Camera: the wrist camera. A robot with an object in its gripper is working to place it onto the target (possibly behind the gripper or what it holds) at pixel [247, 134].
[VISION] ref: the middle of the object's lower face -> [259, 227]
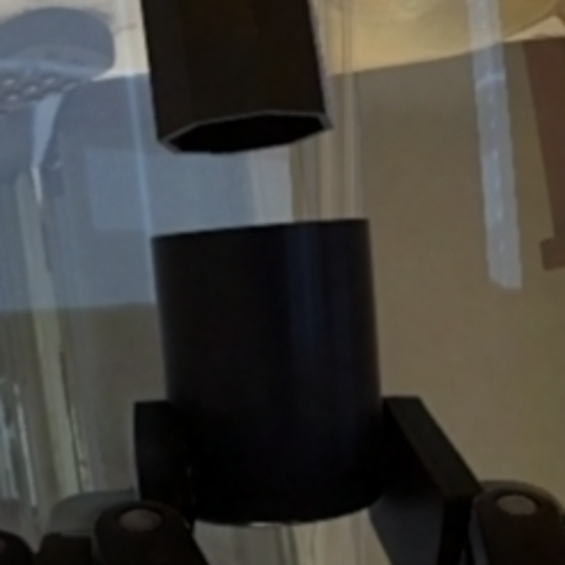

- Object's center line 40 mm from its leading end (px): [279, 479]
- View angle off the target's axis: 77°
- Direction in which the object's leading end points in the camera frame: [-0.09, -1.00, -0.05]
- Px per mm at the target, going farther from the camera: 1.4
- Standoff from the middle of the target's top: 15 mm
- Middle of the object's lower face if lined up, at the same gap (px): [259, 228]
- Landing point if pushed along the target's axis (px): [246, 133]

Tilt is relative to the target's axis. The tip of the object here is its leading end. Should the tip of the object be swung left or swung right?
It should be swung left.

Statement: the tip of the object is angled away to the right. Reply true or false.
true

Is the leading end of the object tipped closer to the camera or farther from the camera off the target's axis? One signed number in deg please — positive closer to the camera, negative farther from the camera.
6

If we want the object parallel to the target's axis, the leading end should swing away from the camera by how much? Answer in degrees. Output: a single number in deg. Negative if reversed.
6
